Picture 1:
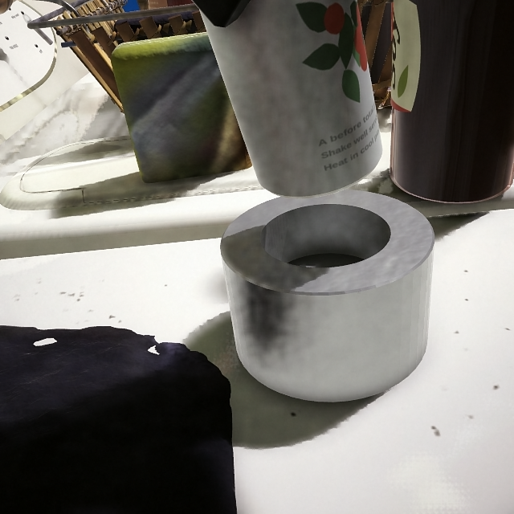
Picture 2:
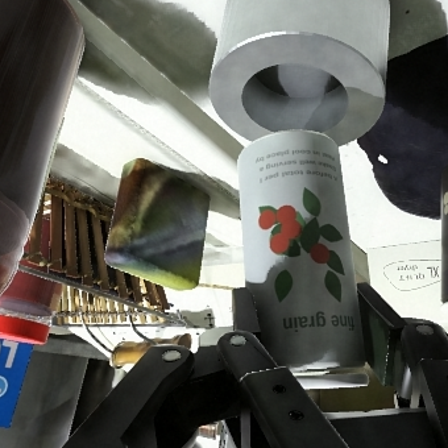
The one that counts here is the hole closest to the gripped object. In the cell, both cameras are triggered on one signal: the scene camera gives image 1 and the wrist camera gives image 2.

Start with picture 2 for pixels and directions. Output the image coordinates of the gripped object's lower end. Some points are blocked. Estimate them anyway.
[287, 154]
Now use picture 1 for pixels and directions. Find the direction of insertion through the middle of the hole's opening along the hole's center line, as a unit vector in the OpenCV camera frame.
[0.11, 0.85, 0.51]
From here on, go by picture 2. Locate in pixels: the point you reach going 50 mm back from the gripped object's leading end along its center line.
[296, 273]
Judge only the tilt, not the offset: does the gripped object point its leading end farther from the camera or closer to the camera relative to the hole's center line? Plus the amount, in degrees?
Closer, 4.5 deg
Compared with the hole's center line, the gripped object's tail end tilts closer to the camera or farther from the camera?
Farther
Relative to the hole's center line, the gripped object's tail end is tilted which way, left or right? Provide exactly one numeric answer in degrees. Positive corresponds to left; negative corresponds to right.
-11.0
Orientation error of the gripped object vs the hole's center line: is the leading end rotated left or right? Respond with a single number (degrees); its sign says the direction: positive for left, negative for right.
11.0
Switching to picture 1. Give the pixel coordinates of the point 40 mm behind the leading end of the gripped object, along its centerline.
[290, 45]
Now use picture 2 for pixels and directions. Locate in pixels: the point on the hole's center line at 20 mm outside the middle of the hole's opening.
[288, 143]
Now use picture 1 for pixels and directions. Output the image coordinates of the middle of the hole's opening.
[324, 232]
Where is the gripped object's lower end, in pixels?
[319, 165]
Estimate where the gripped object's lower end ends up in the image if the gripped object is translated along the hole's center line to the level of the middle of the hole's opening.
[322, 232]
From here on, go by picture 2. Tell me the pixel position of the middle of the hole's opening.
[294, 103]
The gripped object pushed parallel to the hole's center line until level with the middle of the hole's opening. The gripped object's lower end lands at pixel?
[294, 104]
